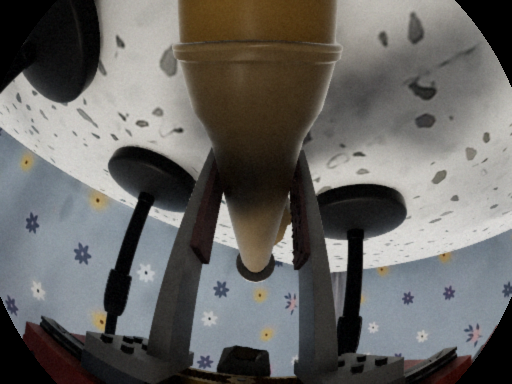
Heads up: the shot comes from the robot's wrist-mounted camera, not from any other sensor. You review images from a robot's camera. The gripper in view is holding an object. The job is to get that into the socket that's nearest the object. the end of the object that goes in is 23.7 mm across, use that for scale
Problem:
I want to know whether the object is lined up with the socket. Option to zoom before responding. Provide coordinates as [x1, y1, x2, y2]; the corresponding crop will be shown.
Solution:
[220, 200, 320, 300]
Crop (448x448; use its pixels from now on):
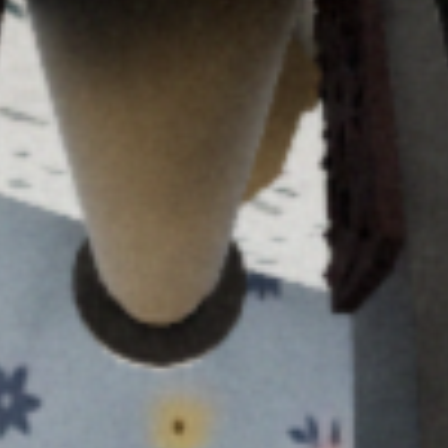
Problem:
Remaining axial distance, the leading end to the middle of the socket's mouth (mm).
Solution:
Hard to tell from nearly end-on: probably 0 to 11 mm. A side view would settle it.
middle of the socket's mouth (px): (159, 281)
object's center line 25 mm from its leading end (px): (160, 250)
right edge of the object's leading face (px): (205, 282)
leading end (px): (159, 283)
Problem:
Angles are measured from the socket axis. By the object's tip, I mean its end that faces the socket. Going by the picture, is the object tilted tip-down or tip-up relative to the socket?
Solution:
tip-down
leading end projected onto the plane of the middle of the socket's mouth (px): (159, 283)
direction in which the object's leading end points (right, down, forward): [-0.01, 0.63, 0.78]
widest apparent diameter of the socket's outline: 98 px
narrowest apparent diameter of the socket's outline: 95 px
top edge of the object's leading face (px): (159, 241)
